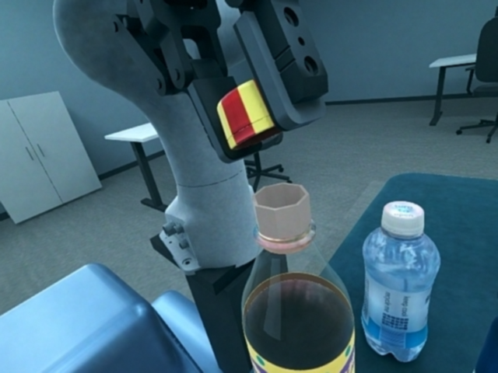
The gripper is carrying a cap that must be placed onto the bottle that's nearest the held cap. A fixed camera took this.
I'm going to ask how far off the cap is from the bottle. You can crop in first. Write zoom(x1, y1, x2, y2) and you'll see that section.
zoom(180, 80, 370, 270)
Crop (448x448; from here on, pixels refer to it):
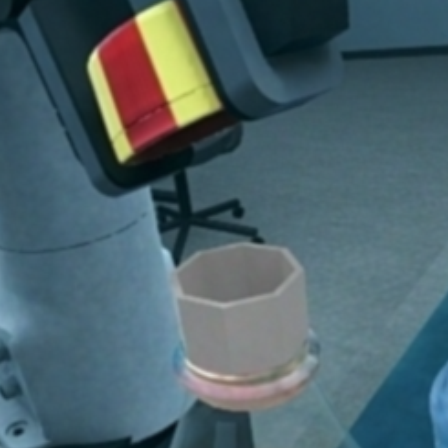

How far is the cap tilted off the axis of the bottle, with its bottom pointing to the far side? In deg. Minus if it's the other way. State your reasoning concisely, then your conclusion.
If it were straight, the cap would be seen about 76° from end-on
It's seen about 97° from end-on
Its top leans 97 - 76 = 21° to the far side, so its bottom points to the near side
Final answer: -21

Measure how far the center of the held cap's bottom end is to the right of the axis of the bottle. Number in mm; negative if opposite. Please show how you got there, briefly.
Bottom at (205, 128), bottle at (234, 271)
Gap along the axis ≈ 28.8 mm
Pushed straight on, it lands at (227, 276)
Its miss has a component of 7.8 px left
Scale that way ≈ 5.24 px/mm
Offset = 7.8 / 5.24 = 1.5 mm
Final answer: -1.5

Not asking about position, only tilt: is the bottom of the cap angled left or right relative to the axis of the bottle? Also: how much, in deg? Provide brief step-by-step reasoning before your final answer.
Bottom at (205, 128)
10 mm back along its center line: (182, 74)
If it were straight, that would be at (197, 69)
The difference has a component of 15.5 px left
At about 6.01 px/mm, that's 15.5 / 6.01 = 2.6 mm
Its top leans asin(2.6 / 10) = 15° that way, so its bottom points right
Final answer: right, 15 degrees

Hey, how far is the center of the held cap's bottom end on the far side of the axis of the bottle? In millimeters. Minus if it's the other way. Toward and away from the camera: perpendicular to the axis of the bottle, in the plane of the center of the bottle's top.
-1.7

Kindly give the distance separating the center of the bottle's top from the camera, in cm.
11.7 cm

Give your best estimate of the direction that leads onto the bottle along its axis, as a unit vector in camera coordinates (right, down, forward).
[0.17, 0.89, 0.42]

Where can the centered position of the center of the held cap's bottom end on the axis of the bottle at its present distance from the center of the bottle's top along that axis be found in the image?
(214, 125)
